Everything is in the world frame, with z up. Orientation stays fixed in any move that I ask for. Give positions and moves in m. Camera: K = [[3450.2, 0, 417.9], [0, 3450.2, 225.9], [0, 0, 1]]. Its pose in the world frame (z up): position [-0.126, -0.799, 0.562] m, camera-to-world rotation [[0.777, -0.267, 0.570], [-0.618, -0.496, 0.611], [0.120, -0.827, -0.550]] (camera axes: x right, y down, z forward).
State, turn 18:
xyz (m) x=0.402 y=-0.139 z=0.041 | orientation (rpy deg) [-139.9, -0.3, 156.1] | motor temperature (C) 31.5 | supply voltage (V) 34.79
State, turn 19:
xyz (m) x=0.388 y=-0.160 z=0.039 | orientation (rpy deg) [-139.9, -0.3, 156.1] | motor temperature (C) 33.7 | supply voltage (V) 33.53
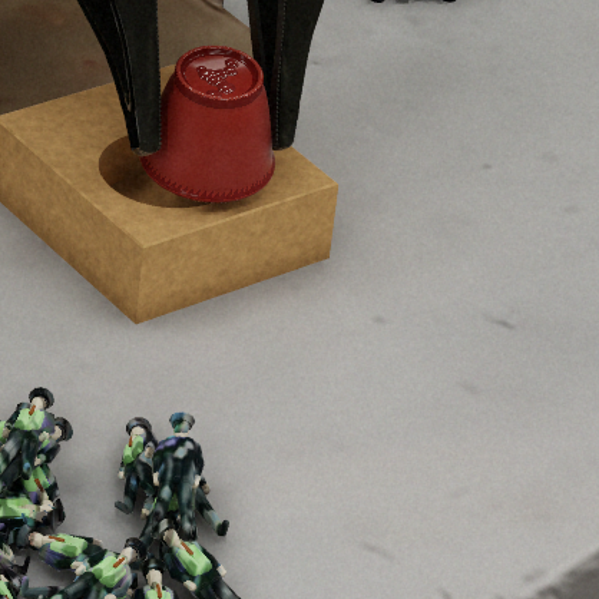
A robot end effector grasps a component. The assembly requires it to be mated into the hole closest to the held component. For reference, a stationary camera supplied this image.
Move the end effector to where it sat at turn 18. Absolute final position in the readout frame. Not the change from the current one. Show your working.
Now at x=0.388 y=-0.160 z=0.039
Move by x=0.014 y=0.021 z=0.002
x: 0.388 + 0.014 = 0.402
y: -0.160 + 0.021 = -0.139
z: 0.039 + 0.002 = 0.041
=> x=0.402 y=-0.139 z=0.041

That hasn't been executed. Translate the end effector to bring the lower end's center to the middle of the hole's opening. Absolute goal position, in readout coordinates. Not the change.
x=0.381 y=-0.152 z=0.034

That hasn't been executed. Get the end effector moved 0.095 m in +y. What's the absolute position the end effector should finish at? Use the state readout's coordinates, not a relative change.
x=0.388 y=-0.065 z=0.039
